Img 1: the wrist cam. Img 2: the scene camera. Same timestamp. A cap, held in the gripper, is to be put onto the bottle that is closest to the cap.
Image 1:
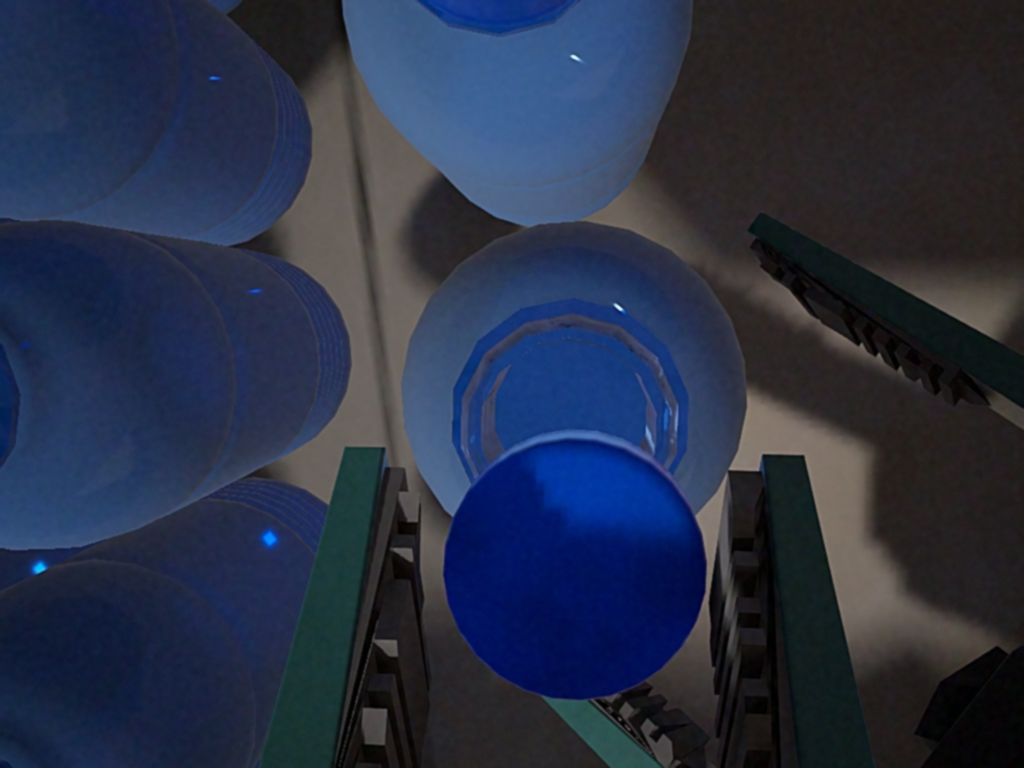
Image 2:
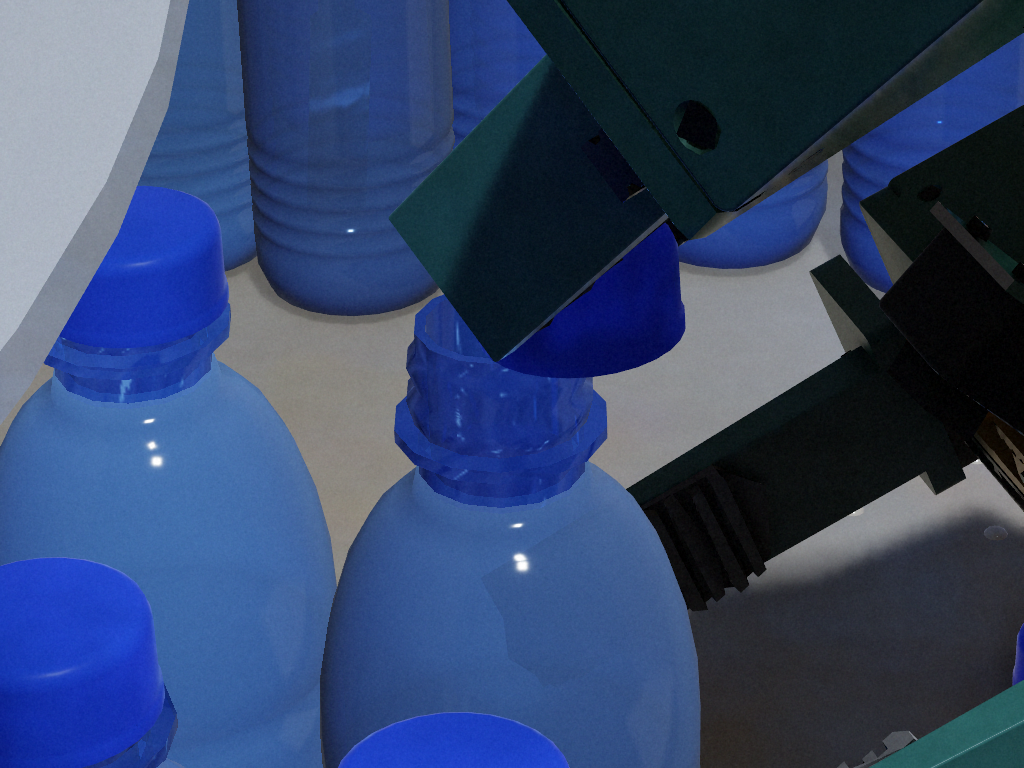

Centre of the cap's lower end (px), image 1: (575, 554)
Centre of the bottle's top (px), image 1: (568, 429)
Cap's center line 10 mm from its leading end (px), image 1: (574, 566)
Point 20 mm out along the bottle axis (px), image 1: (565, 449)
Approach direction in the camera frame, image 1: [0.06, -0.06, 1.00]
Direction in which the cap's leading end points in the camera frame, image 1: [0.06, 0.01, 1.00]
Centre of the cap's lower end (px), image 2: (581, 329)
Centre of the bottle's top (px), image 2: (497, 322)
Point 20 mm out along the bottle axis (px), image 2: (493, 196)
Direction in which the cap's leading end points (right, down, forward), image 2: [0.08, 0.88, 0.46]
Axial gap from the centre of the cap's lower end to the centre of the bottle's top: 3 mm
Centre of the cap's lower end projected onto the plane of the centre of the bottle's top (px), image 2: (582, 347)
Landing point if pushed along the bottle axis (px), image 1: (575, 549)

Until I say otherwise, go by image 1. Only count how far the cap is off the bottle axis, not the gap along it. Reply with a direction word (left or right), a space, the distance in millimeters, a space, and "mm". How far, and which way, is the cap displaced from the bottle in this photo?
right 1 mm

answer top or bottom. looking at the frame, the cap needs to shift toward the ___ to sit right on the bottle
top

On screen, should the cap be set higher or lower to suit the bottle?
higher

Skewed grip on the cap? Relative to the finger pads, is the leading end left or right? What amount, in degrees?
0.3° right

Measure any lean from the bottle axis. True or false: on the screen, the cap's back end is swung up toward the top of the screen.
True

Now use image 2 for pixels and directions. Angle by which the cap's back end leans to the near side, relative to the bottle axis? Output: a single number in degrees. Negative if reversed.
-2.2

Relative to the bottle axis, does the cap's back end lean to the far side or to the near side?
Far side

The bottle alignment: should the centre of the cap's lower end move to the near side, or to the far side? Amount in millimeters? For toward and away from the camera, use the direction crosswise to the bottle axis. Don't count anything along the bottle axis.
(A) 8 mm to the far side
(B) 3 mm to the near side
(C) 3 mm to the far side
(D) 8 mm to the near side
A

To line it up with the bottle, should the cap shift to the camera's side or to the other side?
the other side
